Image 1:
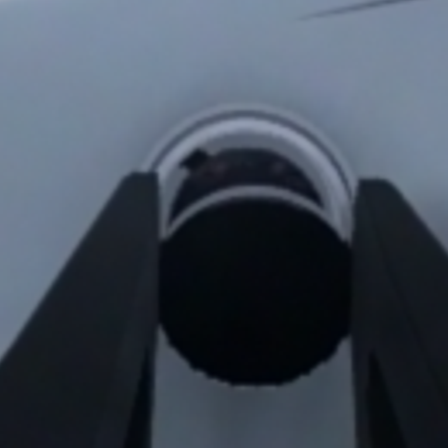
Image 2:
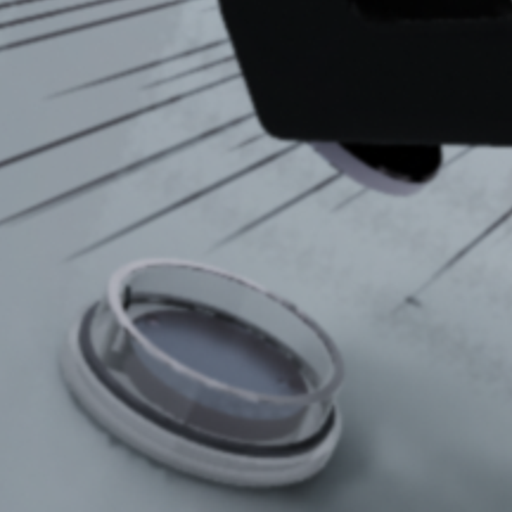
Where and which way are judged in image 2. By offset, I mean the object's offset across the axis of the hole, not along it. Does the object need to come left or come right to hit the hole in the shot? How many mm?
Left, 2 mm

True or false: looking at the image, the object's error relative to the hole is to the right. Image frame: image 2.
True

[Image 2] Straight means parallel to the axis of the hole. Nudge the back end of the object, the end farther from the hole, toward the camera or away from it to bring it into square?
Away from it

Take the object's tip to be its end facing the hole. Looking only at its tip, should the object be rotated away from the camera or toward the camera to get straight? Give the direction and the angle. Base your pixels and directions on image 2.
Toward the camera, 9°

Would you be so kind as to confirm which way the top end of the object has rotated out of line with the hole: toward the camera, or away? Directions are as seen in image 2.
Toward

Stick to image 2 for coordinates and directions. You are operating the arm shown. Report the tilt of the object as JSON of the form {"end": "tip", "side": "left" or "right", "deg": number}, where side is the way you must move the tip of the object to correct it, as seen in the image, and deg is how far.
{"end": "tip", "side": "right", "deg": 18}
